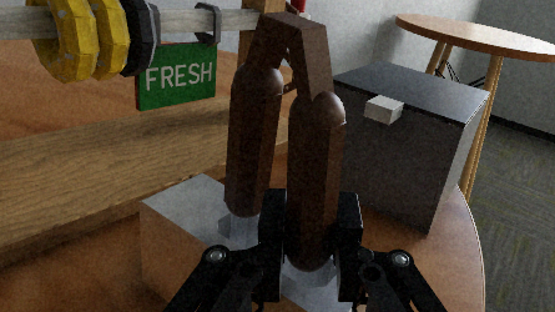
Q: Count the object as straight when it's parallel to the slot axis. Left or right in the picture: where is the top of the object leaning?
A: Left
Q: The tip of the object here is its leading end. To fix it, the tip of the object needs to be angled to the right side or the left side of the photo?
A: It needs to be angled to the left side.
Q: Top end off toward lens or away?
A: toward
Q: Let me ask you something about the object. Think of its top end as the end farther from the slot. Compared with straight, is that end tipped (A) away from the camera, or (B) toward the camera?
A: B
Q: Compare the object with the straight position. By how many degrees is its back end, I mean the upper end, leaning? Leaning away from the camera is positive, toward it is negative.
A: -5°
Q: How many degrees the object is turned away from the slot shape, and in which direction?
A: 9° clockwise
